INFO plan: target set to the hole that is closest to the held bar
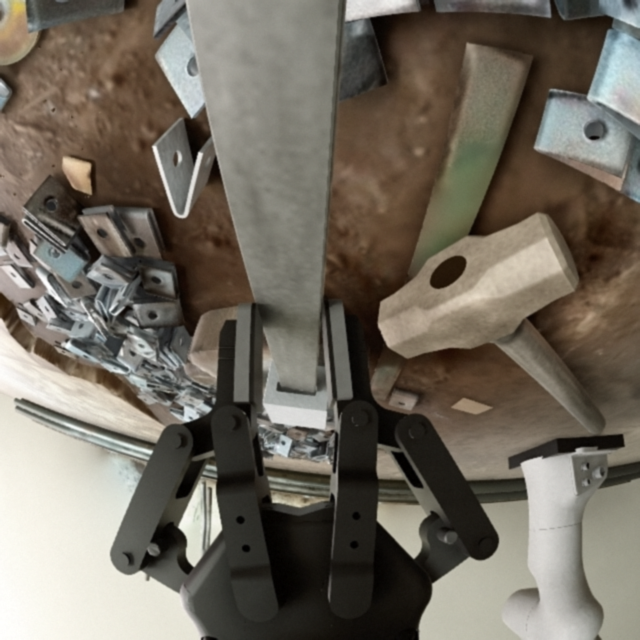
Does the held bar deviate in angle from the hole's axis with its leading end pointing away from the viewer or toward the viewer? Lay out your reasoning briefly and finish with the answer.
Leading end at (298, 387)
50 mm back along its center line: (295, 365)
If it were straight, that would be at (294, 355)
The difference has a component of 9.4 px toward the viewer
At about 1.59 px/mm, that's 9.4 / 1.59 = 5.9 mm
Its back end leans asin(5.9 / 50) = 7° that way, so its leading end points away from the viewer
Final answer: away
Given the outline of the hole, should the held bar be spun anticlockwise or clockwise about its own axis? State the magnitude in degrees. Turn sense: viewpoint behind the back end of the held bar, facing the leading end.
anticlockwise, 4°
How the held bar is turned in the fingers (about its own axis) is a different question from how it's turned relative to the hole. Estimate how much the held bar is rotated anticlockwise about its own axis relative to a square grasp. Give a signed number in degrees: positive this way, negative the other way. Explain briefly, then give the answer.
Across its leading end, its midline runs from (281, 383) to (315, 390)
Square in the fingers, that would run from (280, 387) to (315, 386)
So it's rolled about 14° clockwise
Final answer: -14
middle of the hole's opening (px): (296, 388)
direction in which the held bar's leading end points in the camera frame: [-0.03, 0.43, 0.90]
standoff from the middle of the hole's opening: 0.7 mm
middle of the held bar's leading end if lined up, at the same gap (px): (296, 388)
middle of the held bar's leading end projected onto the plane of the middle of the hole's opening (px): (298, 387)
